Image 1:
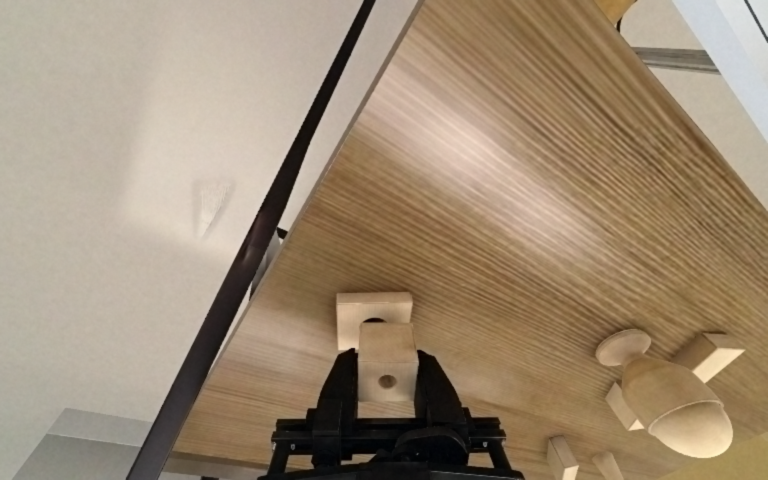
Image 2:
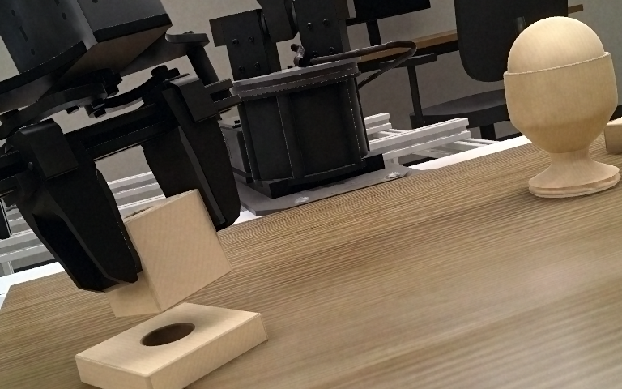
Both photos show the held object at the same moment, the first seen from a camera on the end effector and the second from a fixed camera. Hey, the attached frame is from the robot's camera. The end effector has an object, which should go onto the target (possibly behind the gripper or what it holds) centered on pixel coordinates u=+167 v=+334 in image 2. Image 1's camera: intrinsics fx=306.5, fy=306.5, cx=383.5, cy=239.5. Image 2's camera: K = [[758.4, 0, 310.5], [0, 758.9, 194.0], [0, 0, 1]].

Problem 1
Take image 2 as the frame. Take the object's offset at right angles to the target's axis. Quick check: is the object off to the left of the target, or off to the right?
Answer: It's off to the right.
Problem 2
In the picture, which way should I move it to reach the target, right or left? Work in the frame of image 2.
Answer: left
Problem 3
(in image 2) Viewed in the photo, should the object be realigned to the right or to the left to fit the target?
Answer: Left
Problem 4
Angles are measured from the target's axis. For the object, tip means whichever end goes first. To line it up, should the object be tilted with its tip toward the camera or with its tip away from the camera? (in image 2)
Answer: Tilt it 5° with its tip away from the camera.
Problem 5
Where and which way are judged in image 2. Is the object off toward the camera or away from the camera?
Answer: away from the camera
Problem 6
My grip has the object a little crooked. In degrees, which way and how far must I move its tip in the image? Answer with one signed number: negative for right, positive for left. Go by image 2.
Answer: 9°
